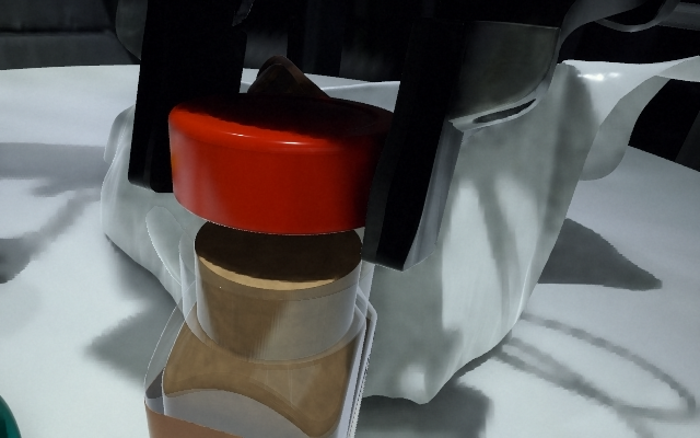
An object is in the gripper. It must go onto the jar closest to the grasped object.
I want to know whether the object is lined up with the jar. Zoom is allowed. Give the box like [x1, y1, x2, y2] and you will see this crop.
[90, 40, 410, 360]
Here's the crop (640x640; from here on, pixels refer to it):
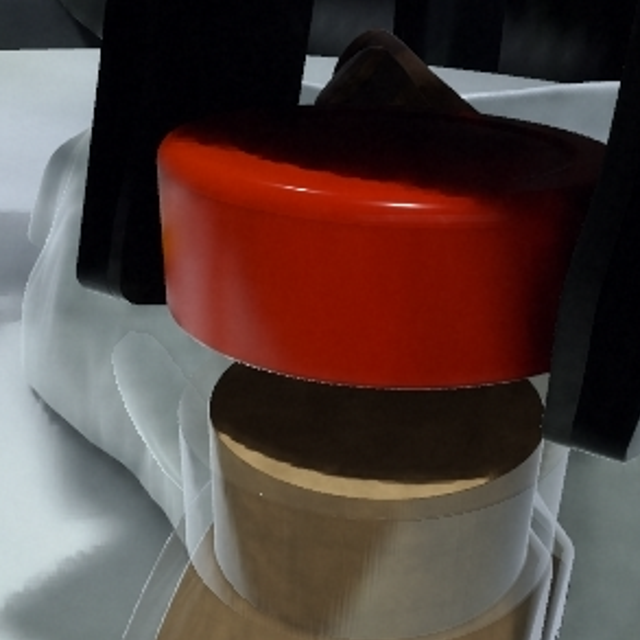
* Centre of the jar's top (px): [382, 397]
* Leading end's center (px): [403, 293]
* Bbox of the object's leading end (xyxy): [168, 229, 622, 391]
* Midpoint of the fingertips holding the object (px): [367, 380]
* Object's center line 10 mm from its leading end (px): [405, 195]
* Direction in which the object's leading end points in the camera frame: [-0.08, 0.91, 0.41]
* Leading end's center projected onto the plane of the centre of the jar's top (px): [398, 369]
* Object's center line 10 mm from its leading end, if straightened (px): [409, 197]

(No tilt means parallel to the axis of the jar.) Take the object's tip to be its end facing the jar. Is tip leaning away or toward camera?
toward

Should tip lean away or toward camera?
away

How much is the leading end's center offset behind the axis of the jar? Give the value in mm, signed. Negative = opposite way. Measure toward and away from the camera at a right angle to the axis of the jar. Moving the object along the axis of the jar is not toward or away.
+5.9

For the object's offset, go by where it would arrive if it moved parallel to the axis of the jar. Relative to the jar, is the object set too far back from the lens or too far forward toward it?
Too far back from the lens, 5.9 mm.

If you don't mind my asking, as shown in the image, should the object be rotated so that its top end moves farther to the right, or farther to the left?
Its top end should move 2° farther to the right.
